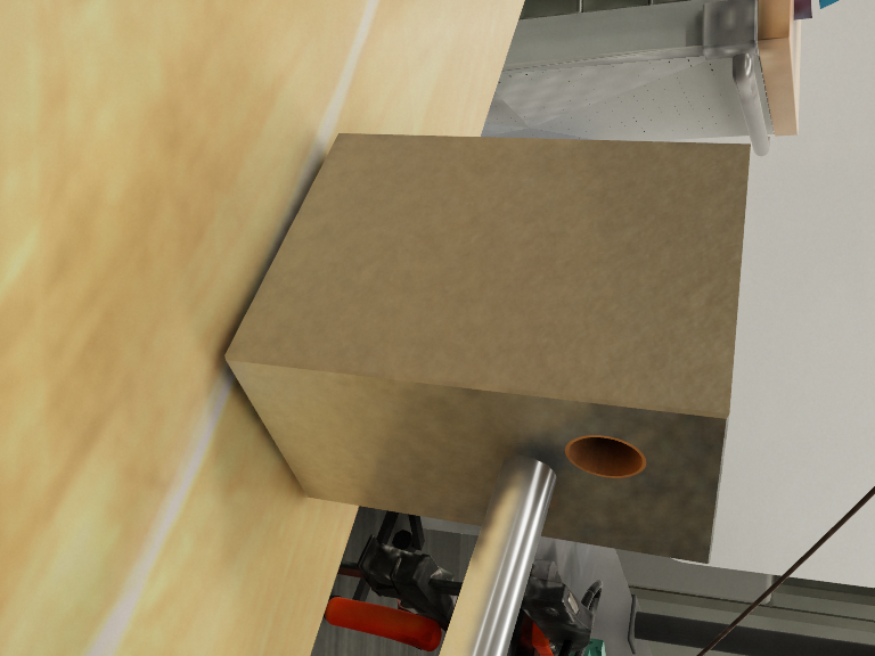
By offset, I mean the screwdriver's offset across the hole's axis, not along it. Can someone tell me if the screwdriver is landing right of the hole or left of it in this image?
It's landing left of it.
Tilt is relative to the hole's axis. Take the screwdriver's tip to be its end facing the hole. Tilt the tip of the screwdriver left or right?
Left
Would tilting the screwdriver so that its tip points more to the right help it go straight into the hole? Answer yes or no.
no
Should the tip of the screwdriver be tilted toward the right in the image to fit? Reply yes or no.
no
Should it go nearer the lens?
Yes
